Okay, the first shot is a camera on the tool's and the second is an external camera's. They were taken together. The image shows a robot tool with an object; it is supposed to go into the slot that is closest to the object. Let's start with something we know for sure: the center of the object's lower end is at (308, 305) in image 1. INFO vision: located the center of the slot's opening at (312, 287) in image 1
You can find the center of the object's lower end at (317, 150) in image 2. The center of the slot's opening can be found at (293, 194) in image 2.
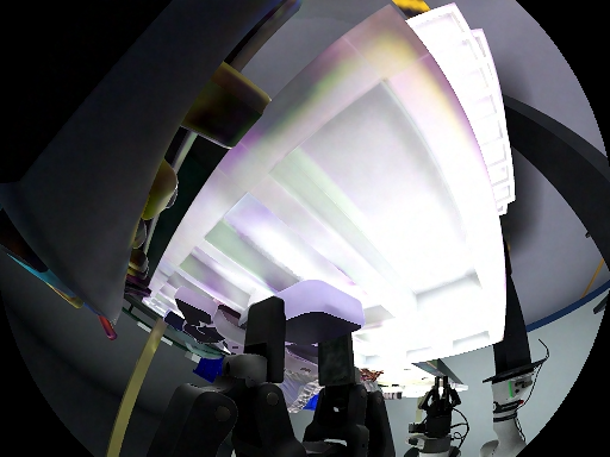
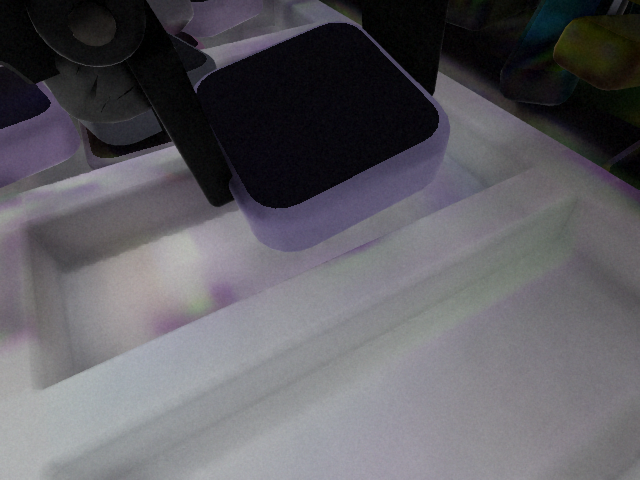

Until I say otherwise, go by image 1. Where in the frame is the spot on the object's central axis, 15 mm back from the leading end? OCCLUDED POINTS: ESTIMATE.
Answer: (309, 331)
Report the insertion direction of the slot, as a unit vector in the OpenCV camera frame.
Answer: [0.22, -0.69, 0.69]
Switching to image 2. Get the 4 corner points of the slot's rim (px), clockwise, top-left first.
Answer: (23, 227), (424, 94), (536, 165), (36, 391)
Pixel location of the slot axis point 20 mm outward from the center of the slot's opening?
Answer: (286, 133)
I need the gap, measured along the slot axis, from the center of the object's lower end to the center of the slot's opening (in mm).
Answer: 16.4 mm
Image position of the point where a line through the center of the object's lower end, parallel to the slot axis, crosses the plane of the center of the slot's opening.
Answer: (319, 200)
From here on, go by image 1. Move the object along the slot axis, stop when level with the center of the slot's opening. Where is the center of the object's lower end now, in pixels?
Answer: (314, 280)
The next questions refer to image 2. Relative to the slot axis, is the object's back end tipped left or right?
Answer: left
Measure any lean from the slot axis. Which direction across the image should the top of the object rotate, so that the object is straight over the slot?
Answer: Right
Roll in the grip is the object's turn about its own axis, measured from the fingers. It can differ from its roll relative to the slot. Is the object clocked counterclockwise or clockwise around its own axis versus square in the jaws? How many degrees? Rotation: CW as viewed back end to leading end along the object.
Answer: clockwise, 1°
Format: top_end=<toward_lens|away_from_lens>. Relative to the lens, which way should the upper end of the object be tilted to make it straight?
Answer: top_end=away_from_lens
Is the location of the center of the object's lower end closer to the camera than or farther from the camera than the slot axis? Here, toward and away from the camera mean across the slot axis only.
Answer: closer
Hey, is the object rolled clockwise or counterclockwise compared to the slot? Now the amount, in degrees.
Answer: clockwise, 2°
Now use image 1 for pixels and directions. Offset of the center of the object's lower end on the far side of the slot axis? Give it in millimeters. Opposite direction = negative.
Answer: -8.0
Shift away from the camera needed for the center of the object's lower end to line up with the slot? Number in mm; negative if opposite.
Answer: 8.0
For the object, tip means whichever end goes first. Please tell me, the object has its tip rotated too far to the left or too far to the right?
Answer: Too far to the left.
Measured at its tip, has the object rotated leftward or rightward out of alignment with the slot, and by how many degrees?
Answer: Leftward, 16°
